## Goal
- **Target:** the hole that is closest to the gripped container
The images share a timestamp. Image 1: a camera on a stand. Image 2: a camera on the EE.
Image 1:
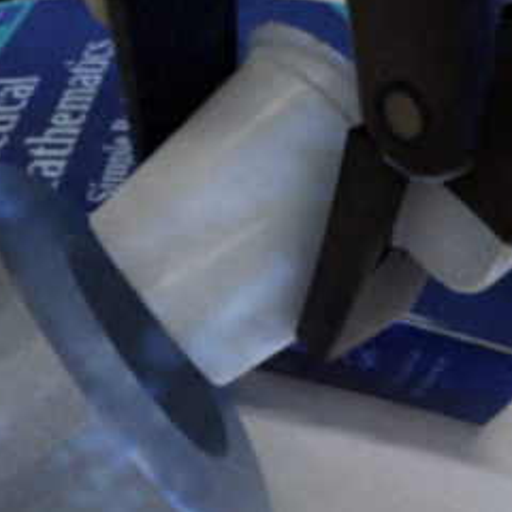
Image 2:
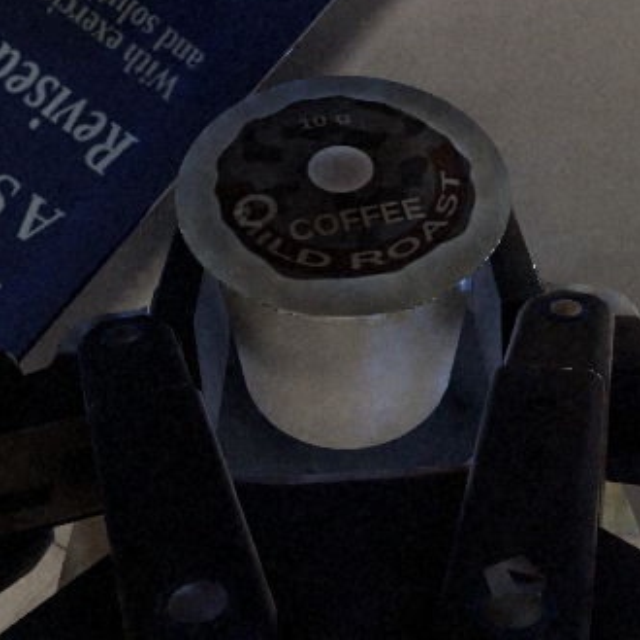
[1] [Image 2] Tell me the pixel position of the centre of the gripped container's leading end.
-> [347, 362]

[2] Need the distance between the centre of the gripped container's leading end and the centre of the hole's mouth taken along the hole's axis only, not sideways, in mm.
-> 3.9 mm

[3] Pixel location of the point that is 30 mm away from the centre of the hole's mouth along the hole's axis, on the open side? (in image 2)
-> [391, 270]

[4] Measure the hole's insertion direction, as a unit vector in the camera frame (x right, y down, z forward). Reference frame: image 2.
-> [-0.06, 0.63, 0.77]

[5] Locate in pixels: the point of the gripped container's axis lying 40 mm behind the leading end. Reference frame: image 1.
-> [327, 163]

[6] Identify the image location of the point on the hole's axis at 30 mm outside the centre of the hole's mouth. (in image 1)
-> [295, 238]

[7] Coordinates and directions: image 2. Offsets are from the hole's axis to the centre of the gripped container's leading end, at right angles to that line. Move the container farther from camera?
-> Yes

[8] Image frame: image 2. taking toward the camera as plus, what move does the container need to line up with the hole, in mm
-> -1.1 mm

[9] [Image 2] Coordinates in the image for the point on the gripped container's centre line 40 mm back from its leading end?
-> [344, 208]

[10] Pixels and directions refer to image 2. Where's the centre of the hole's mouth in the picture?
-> [378, 372]

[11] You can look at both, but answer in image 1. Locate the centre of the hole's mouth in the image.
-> [155, 340]

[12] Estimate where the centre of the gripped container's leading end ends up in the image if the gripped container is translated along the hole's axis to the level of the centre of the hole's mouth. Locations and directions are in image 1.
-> [139, 313]

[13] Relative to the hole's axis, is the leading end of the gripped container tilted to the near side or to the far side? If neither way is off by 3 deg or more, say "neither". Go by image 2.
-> neither

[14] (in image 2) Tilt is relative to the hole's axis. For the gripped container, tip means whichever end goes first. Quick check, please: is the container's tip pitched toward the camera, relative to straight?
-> Yes

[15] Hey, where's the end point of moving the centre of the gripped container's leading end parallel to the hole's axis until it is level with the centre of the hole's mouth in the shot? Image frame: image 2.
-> [346, 374]

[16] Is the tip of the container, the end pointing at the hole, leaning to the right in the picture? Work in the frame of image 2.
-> Yes

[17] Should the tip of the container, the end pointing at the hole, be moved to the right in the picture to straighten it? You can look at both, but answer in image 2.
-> No

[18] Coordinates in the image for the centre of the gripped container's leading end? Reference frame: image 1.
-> [156, 301]

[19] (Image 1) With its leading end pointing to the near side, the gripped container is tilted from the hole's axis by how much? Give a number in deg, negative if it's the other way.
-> 4
